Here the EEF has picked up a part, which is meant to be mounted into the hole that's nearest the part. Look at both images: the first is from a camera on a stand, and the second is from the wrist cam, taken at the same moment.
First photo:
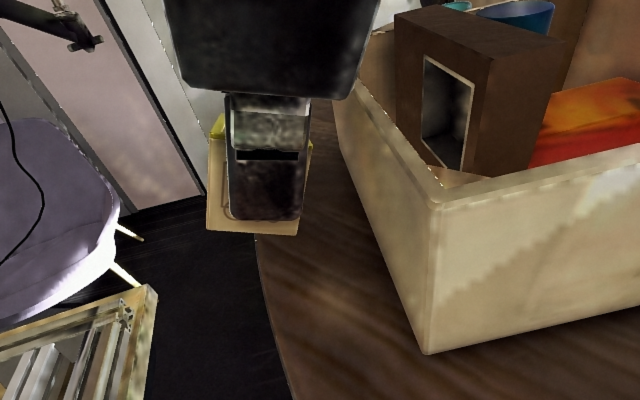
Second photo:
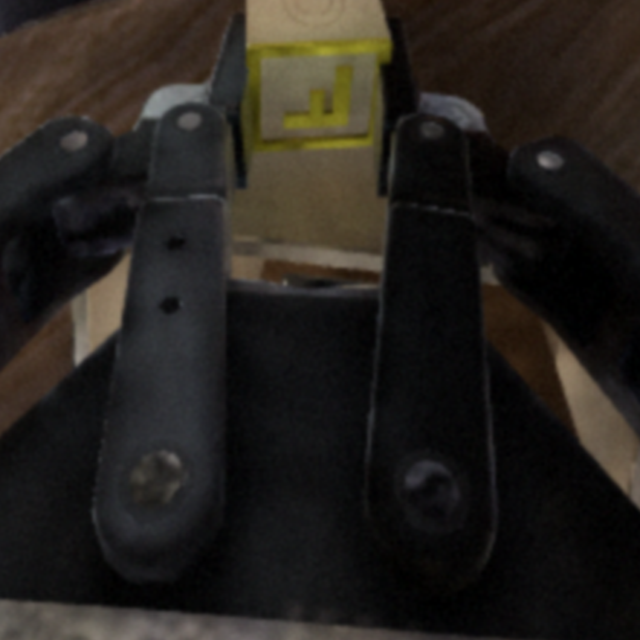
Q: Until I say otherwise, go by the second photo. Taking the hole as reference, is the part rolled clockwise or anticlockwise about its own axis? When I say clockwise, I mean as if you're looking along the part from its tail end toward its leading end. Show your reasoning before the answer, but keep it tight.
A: Across its leading end, its midline runs from [248, 103] to [369, 97]
Matched to the hole, that would run from [249, 94] to [370, 106]
So it's rolled about 12° anticlockwise
Answer: Anticlockwise

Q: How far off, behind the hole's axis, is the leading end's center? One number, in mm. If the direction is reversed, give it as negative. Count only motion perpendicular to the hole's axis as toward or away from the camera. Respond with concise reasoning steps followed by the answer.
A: The second photo: leading end at [309, 100], hole at [339, 323]
The first photo: leading end at [299, 177], hole at [441, 118]
Let g be the gap along the axis, d the offset away from the second photo's camera, and s the offset to the right in the second photo
s ≈ -9.6 mm
In the second photo it looks 47.0 mm out along the axis: 0.8 g + 0.6 d + 0.02 s = 47.0
In the first photo it looks 8.1 mm across the axis (down is positive): 0.9 d - 0.43 s = 8.1
Solving: g = 55.7 mm, d = 4.4 mm
Answer: 4.4

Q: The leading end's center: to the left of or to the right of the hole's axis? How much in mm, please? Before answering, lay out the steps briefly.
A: Leading end at [309, 100], hole at [339, 323]
Gap along the axis ≈ 55.8 mm
Pushed straight in, it lands at [302, 309]
Its miss has a component of 38.3 px to the left
Scale that way ≈ 3.99 px/mm
Offset = 38.3 / 3.99 = 9.6 mm
Answer: 9.6 mm left

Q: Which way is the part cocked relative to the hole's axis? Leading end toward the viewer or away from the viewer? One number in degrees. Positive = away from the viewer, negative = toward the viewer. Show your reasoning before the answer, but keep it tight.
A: If it were straight, the part would be seen about 70° from end-on
It's seen about 47° from end-on
Its tail end leans 70 - 47 = 23° toward the viewer, so its leading end points away from the viewer
Answer: 23

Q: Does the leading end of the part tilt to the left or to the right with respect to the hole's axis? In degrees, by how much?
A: 0 degrees

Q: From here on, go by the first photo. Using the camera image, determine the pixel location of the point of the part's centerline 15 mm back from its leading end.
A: [255, 172]

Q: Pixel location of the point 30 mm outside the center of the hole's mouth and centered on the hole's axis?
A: [362, 137]

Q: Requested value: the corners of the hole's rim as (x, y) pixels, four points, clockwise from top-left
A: [425, 58], [471, 87], [458, 180], [421, 138]

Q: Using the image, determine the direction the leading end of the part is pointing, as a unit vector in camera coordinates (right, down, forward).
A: [0.97, 0.09, 0.24]

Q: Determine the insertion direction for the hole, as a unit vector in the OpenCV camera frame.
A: [0.97, -0.24, 0.01]

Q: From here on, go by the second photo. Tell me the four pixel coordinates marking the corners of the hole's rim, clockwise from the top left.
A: [286, 275], [404, 288], [406, 384], [262, 365]

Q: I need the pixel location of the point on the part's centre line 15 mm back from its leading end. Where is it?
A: [309, 51]

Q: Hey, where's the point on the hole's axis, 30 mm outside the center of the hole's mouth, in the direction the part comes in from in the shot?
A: [345, 212]

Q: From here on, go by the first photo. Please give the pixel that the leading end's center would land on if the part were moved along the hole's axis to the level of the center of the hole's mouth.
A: [453, 139]

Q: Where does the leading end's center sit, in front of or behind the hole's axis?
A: In front

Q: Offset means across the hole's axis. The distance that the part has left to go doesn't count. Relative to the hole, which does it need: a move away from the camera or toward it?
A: away

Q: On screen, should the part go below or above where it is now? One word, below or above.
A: above

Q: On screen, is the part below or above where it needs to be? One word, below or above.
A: below
